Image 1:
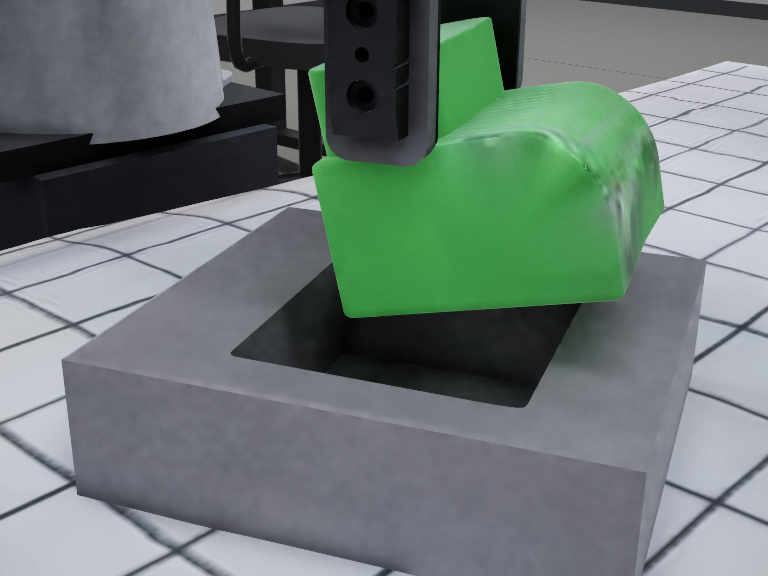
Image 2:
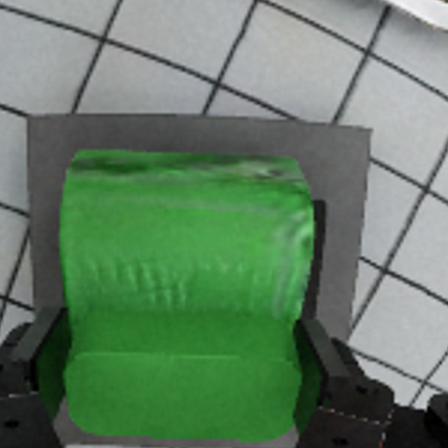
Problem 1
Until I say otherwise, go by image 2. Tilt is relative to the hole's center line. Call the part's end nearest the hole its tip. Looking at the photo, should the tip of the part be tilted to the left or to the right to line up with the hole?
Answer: To the left.

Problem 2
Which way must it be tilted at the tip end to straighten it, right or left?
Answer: left

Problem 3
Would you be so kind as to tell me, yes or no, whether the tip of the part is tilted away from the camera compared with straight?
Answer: No

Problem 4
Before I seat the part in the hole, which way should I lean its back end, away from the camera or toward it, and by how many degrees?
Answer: Toward the camera, by 13 degrees.

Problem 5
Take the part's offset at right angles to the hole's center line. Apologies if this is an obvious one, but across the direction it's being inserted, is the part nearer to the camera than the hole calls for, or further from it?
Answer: nearer

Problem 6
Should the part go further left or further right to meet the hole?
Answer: right
